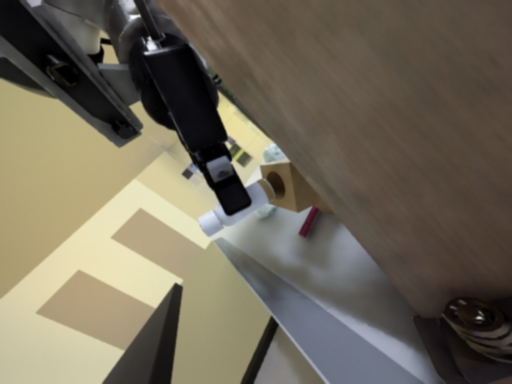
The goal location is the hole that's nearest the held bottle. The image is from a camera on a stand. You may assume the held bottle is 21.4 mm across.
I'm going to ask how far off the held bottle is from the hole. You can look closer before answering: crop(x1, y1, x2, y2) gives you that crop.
crop(170, 150, 310, 290)
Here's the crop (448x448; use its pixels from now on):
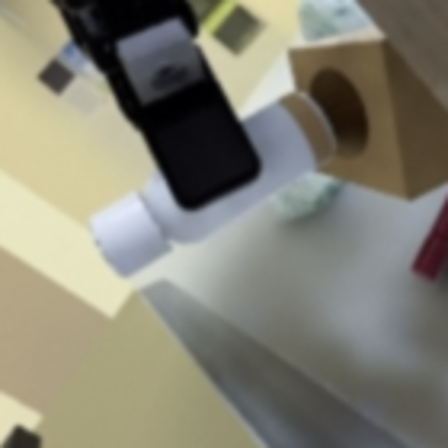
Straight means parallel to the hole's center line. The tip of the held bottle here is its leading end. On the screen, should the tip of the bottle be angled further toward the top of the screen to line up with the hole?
No
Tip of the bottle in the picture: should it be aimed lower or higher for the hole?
lower
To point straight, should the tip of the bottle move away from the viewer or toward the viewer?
away
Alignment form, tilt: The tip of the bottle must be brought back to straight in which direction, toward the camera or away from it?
The tip must be brought back 12° away from the camera.
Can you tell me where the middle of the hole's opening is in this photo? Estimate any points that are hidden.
[336, 114]
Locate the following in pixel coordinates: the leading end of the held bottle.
[315, 122]
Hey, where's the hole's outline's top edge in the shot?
[320, 69]
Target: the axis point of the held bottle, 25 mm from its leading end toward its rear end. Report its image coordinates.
[238, 169]
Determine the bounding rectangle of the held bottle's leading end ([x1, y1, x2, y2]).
[294, 89, 338, 154]
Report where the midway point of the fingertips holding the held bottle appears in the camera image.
[223, 203]
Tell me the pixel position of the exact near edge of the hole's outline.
[364, 105]
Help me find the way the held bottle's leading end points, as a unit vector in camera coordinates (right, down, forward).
[0.84, -0.50, 0.23]
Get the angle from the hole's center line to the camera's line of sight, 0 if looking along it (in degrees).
57
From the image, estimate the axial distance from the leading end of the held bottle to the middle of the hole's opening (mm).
7.0
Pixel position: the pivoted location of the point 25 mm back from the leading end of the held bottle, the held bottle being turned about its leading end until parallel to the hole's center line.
[235, 150]
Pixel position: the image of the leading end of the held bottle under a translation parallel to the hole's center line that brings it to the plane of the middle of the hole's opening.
[336, 115]
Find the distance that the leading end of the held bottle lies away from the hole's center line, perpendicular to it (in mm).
0.2
